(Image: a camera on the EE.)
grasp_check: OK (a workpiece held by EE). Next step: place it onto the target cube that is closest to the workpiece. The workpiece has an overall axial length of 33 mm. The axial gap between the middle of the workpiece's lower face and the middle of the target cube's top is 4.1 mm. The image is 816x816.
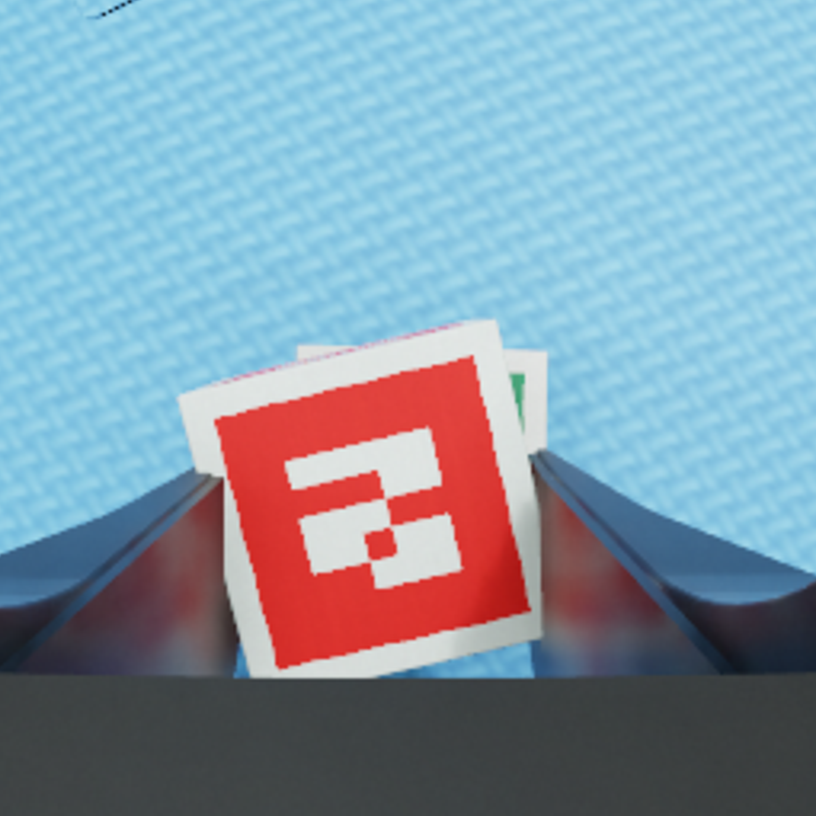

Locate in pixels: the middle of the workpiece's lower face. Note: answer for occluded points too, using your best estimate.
(377, 475)
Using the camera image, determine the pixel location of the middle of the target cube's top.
(419, 472)
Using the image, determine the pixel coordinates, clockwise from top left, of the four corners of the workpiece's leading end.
(219, 380), (474, 318), (531, 570), (282, 628)
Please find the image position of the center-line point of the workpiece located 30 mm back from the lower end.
(374, 511)
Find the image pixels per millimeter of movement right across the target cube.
7.8
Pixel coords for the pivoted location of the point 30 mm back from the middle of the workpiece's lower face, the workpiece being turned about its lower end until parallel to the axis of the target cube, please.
(366, 456)
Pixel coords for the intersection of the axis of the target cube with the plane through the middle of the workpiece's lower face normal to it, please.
(419, 470)
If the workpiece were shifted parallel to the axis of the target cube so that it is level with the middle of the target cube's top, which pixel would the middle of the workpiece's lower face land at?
(378, 477)
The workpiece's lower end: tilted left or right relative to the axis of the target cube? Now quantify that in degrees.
Left, 1°
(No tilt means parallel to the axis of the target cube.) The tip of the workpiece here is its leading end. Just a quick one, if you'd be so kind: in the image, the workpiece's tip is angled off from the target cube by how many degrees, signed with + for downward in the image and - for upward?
-11°
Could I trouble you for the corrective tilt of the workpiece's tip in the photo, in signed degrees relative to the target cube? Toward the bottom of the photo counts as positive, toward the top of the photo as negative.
+11°
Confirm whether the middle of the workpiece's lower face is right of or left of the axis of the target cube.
Left
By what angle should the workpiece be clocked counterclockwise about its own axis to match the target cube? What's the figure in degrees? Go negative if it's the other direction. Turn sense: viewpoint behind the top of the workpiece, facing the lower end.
-15
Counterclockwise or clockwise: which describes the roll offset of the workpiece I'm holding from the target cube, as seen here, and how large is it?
Counterclockwise, 15°.
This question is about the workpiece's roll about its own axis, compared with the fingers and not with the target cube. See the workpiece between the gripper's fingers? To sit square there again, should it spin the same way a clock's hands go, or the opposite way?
It should spin the same way as a clock's hands, by 13°.
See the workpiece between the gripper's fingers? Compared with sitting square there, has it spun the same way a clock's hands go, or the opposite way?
It has spun the opposite way to a clock's hands, by 13°.
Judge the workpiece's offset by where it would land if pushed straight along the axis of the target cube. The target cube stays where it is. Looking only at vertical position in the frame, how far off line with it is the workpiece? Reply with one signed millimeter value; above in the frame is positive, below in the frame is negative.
-0.7 mm
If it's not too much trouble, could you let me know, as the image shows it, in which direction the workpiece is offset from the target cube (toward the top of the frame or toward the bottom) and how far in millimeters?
Toward the bottom of the frame, 0.7 mm
